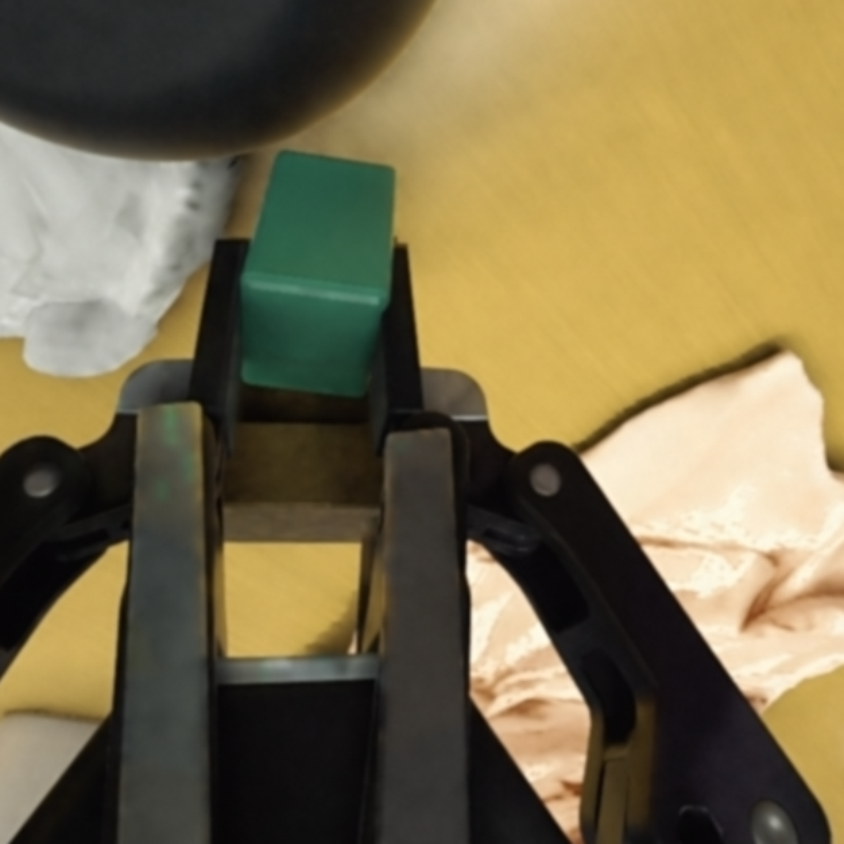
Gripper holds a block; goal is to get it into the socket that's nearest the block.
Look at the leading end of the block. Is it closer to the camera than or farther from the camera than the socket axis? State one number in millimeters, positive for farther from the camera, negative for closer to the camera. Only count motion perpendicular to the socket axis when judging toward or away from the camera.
1.4
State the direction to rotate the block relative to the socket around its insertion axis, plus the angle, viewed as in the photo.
counterclockwise, 3.9°
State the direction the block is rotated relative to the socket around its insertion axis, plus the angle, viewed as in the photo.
clockwise, 3.9°
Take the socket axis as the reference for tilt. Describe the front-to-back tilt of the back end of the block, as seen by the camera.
Leaning away from the camera
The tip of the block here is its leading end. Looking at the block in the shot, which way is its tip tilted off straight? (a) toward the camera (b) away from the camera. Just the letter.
a
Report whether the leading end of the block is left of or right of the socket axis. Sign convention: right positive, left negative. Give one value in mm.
2.3
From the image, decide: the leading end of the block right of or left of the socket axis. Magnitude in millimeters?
Right, 2.3 mm
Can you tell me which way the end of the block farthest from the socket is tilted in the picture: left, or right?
Right
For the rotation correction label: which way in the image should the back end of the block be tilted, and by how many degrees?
Left, 5.6°
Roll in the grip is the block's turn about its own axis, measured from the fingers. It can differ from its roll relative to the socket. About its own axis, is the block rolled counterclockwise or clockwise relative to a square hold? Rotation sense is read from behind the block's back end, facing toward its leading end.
Clockwise
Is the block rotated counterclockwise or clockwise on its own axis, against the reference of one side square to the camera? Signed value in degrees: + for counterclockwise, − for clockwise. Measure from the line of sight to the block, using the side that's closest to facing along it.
-1.9
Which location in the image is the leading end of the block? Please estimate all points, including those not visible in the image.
[314, 321]
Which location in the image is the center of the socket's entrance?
[306, 337]
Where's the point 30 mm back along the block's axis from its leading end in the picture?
[325, 239]
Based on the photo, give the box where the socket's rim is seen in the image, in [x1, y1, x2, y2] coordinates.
[225, 262, 372, 424]
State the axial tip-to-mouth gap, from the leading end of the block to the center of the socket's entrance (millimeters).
4.7 mm
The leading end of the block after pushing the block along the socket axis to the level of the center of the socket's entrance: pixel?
[315, 331]
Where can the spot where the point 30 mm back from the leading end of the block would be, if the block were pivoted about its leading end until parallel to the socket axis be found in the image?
[312, 247]
